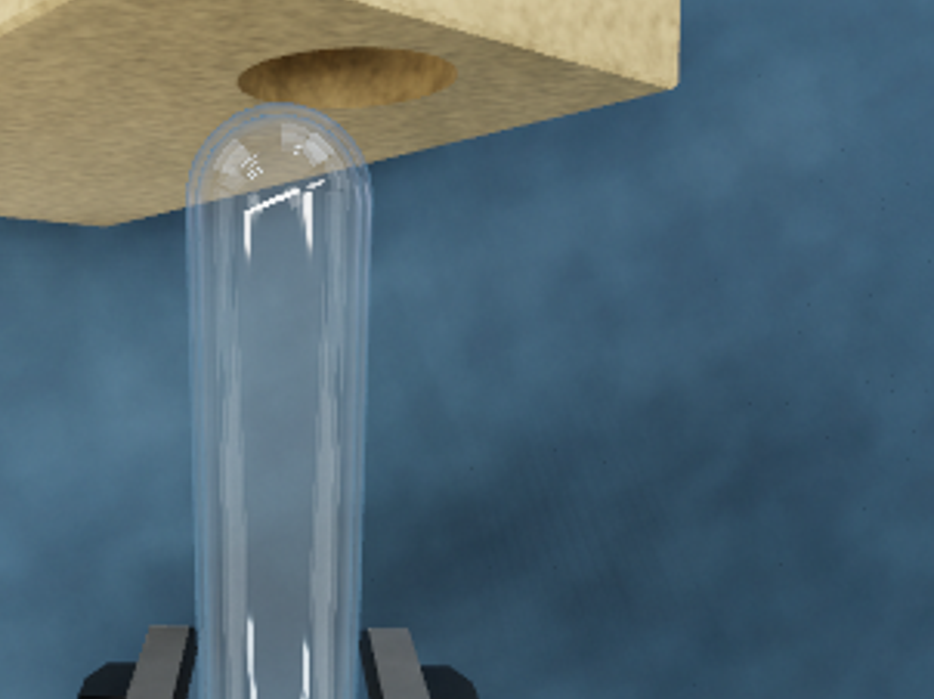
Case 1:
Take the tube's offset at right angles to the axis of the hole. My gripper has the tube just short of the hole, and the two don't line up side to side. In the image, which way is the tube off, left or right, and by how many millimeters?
Left, 6.7 mm
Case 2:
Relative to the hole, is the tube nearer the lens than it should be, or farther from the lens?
Farther
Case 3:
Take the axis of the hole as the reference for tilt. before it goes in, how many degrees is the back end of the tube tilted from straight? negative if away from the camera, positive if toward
-16°
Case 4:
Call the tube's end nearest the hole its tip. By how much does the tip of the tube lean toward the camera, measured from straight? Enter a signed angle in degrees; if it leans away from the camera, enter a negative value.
16°
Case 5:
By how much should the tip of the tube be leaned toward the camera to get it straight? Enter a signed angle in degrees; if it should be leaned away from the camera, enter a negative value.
-16°
